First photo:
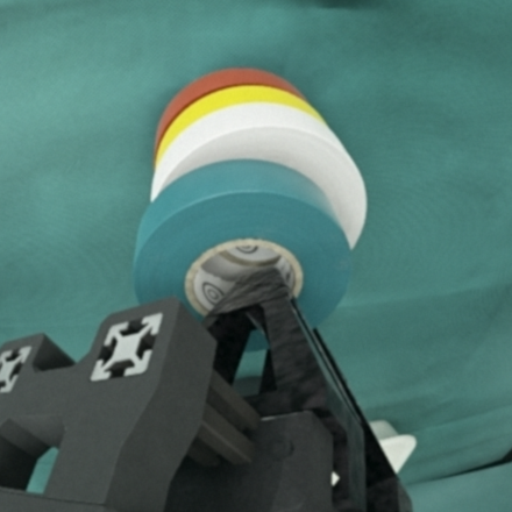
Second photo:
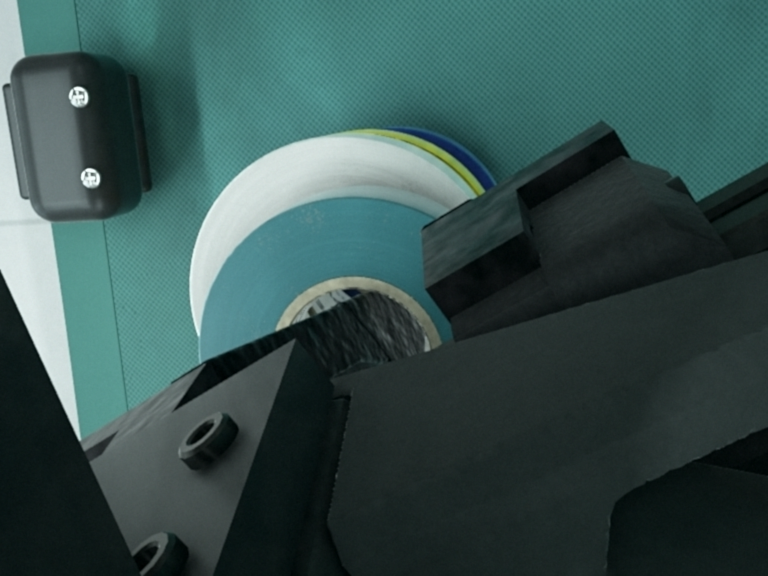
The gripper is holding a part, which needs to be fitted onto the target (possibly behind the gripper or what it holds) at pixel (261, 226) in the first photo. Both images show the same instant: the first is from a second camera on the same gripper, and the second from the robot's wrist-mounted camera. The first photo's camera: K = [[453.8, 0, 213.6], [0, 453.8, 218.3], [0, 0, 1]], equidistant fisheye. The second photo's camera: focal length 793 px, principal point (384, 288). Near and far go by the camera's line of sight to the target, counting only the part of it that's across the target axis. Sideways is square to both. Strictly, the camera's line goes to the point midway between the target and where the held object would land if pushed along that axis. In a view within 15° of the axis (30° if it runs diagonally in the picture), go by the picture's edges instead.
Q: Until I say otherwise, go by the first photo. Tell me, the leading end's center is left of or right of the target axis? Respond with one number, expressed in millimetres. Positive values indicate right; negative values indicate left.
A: -9
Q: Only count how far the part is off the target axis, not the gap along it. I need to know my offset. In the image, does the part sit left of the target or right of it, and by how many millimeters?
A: Left of it, 9 mm
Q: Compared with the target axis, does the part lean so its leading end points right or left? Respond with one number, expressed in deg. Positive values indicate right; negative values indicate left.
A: 1.4
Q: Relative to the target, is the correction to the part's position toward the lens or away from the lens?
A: Toward the lens
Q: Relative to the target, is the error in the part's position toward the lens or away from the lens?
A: Away from the lens
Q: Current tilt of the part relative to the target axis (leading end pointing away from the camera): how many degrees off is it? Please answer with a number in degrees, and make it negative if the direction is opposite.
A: 0.9
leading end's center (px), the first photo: (239, 248)
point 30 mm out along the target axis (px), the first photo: (276, 287)
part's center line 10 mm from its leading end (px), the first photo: (241, 267)
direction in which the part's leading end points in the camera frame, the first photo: [-0.04, -0.58, 0.81]
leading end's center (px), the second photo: (369, 334)
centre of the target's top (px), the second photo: (344, 299)
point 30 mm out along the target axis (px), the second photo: (318, 334)
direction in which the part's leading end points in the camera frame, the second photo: [0.13, -0.25, 0.96]
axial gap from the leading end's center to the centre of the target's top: 3 mm
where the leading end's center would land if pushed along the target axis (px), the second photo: (371, 330)
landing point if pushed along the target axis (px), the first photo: (238, 242)
